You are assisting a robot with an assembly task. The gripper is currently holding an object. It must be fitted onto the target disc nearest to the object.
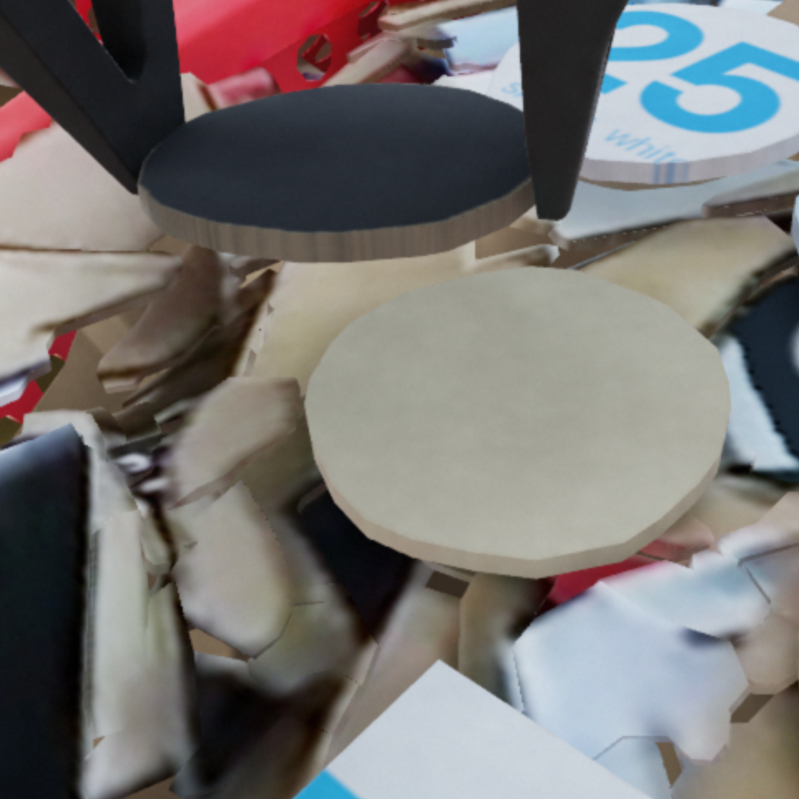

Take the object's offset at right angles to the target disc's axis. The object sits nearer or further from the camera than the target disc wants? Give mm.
Further, 12.9 mm.
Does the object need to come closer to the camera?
Yes.
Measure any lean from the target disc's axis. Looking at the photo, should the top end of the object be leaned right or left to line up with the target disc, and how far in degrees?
Left, 2°
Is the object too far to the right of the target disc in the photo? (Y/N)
N
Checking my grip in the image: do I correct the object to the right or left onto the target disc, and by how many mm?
Right, 20.8 mm
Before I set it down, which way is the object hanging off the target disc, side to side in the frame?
Left
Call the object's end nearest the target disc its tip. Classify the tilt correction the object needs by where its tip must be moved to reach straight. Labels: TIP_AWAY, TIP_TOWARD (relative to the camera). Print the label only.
TIP_AWAY
